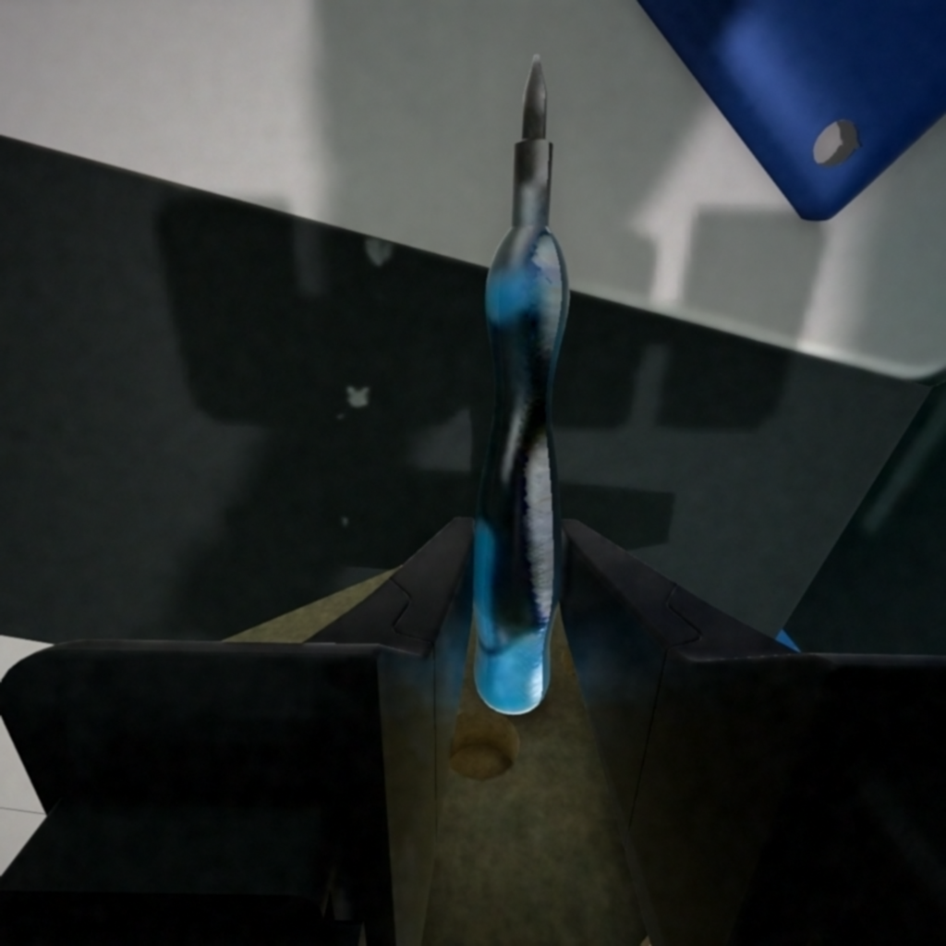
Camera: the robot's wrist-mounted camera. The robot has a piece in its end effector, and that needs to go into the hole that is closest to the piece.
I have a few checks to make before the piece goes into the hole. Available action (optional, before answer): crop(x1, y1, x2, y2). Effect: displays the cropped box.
crop(280, 450, 690, 860)
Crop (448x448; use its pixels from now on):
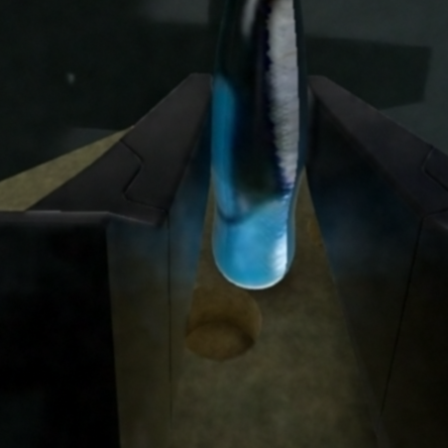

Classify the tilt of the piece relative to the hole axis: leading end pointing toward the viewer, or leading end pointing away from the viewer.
toward

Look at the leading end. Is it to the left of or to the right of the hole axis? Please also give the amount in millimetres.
right, 6.9 mm

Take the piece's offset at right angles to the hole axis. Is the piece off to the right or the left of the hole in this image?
The right

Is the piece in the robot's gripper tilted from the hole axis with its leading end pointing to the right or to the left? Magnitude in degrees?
left, 1°

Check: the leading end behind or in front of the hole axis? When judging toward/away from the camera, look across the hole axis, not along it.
behind

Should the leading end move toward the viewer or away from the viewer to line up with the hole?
toward

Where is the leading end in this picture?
(252, 266)

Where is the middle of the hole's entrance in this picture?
(218, 318)

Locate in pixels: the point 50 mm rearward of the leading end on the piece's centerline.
(262, 50)

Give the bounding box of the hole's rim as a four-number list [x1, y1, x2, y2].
[175, 282, 261, 360]

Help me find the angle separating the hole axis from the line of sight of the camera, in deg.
37°

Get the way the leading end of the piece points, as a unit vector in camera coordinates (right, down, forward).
[-0.01, 0.93, 0.36]

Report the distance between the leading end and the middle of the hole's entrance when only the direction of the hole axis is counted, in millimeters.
7.2 mm

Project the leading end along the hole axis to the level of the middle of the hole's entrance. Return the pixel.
(251, 290)
